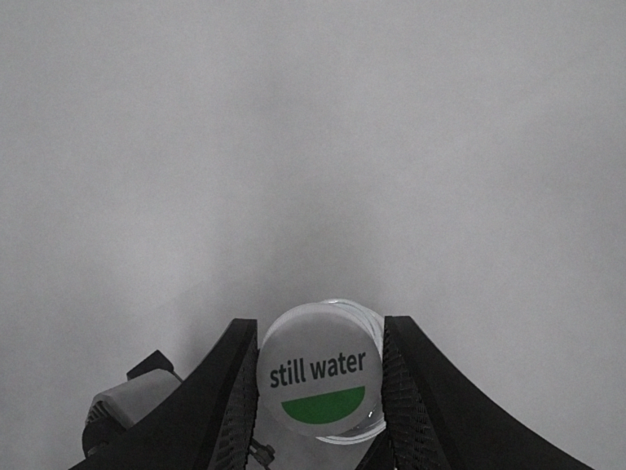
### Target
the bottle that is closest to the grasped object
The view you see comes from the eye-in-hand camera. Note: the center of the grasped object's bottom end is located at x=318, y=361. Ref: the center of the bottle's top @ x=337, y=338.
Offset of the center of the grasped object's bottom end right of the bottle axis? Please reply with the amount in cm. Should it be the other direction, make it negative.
-0.48

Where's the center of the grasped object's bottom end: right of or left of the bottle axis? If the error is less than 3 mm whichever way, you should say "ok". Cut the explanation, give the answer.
left

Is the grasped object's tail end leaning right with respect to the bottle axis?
yes

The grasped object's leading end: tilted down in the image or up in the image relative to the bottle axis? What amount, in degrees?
up, 26 degrees

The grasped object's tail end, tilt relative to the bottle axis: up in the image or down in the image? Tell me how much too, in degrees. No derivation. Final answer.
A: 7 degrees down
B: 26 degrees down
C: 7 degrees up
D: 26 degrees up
B

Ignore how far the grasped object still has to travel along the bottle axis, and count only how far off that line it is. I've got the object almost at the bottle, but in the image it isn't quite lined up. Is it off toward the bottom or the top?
bottom

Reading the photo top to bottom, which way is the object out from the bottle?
Toward the bottom
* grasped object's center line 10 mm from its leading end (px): x=319, y=373
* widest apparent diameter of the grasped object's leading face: 118 px
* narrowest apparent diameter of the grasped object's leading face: 116 px
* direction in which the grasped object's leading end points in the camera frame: [-0.02, -0.04, 1.00]
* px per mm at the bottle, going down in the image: 3.3
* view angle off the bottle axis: 11 degrees

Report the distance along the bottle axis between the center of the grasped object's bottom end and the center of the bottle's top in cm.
Unclear when looking along the axis: roughly 0.80 to 2.40 cm. A look from the side would help.
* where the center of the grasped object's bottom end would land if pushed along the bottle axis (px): x=321, y=368
